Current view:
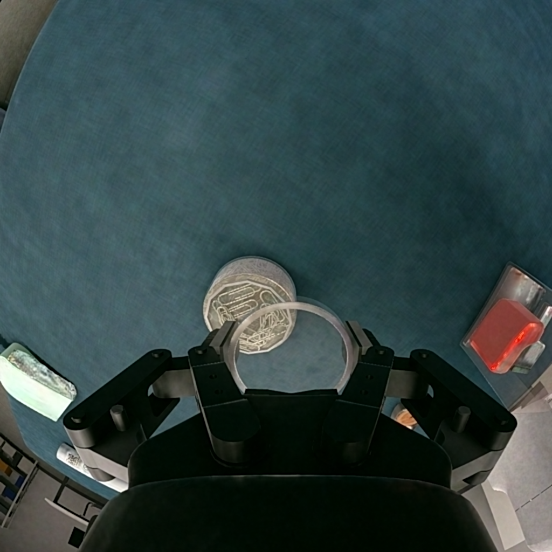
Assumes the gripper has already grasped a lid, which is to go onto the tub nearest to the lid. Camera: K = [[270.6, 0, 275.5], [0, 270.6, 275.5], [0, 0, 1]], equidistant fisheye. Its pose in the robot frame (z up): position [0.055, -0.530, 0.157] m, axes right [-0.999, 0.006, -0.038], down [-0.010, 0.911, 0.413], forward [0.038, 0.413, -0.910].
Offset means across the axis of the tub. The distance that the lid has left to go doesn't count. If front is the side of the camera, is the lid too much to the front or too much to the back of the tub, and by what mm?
Too much to the front, 3.5 mm.

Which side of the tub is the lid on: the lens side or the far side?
the lens side

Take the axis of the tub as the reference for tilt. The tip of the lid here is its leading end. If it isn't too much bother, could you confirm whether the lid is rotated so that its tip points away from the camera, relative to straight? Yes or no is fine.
Yes

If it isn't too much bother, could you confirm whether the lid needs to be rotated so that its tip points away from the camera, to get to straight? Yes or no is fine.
No

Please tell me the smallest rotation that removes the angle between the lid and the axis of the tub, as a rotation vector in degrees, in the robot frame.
[-13, -1, 0]

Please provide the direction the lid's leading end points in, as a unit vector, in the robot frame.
[-0.01, 0.23, -0.97]
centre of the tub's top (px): x=247, y=320
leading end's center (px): x=290, y=351
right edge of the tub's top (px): x=291, y=325
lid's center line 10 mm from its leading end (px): x=290, y=361
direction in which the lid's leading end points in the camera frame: [0.05, -0.19, 0.98]
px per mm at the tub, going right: 1.6
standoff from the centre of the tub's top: 29.6 mm
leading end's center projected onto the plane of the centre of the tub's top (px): x=290, y=320
